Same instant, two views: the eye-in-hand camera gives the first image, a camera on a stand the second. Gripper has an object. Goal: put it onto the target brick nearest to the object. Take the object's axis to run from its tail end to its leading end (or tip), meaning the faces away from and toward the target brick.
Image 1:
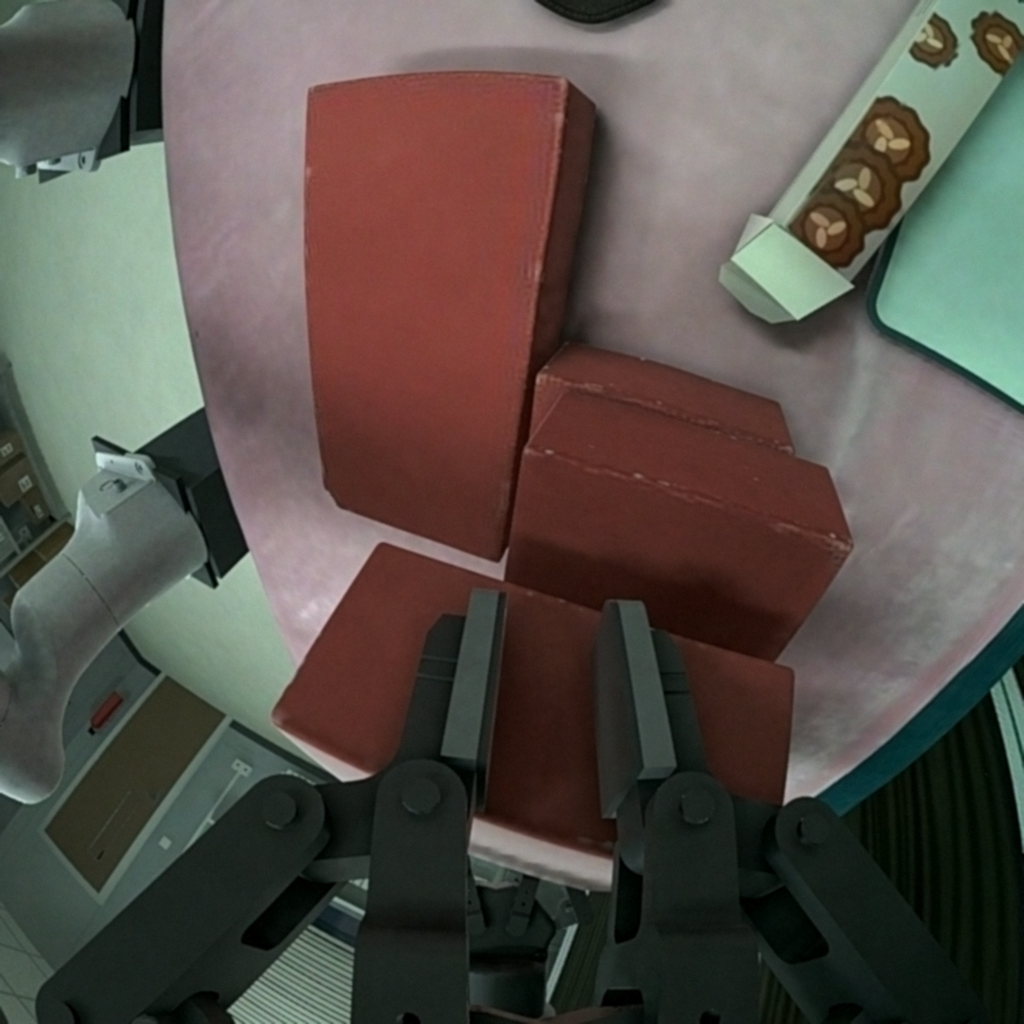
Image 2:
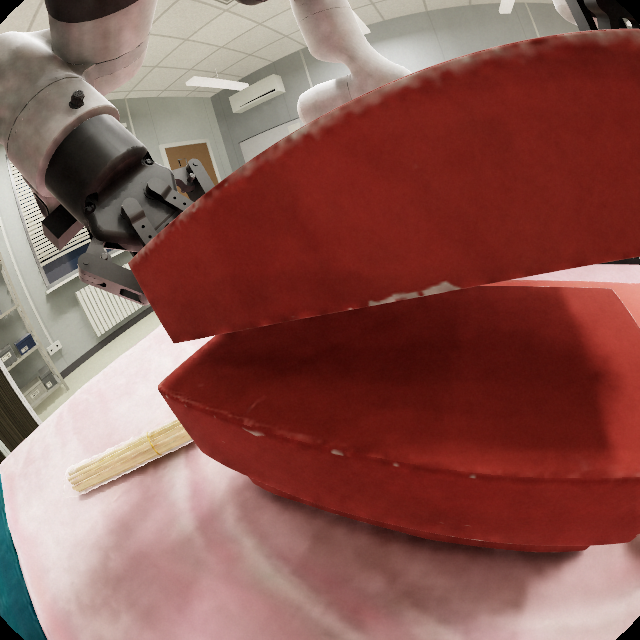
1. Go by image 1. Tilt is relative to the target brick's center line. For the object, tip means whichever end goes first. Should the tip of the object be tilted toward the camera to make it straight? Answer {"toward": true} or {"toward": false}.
{"toward": false}
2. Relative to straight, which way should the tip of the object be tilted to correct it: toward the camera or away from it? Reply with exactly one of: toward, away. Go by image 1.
away
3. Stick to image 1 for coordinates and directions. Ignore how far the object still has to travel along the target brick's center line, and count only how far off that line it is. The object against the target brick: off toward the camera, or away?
toward the camera
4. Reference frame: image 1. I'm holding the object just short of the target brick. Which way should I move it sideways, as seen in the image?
Right.
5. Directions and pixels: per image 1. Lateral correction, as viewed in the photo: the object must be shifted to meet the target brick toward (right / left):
Right
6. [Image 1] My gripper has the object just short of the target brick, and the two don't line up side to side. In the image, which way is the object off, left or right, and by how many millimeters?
Left, 21 mm
